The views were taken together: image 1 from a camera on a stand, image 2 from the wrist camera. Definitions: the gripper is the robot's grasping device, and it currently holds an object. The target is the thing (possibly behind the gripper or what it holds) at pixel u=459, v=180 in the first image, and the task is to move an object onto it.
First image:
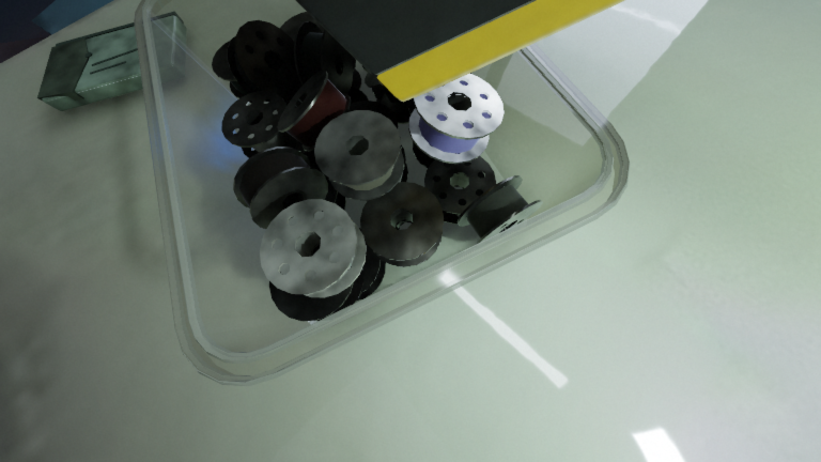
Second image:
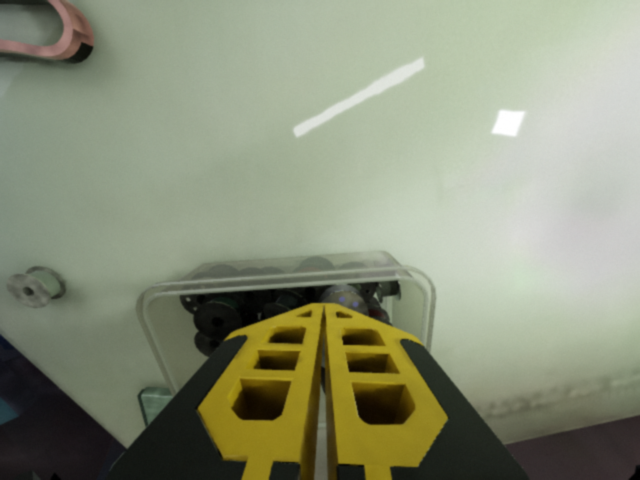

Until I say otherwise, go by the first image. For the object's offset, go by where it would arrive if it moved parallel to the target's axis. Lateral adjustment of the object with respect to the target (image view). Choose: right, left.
Right
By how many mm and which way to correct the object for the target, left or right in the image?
5 mm right
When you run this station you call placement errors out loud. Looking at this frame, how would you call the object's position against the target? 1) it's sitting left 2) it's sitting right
1
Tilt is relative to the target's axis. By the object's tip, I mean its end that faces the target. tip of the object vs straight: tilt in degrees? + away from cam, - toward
-6°
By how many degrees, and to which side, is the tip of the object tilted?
12° to the left
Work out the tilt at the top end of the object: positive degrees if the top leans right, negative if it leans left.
+12°
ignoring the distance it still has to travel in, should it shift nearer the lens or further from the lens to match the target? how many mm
nearer the lens, 6 mm
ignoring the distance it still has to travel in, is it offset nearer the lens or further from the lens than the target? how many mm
further from the lens, 6 mm
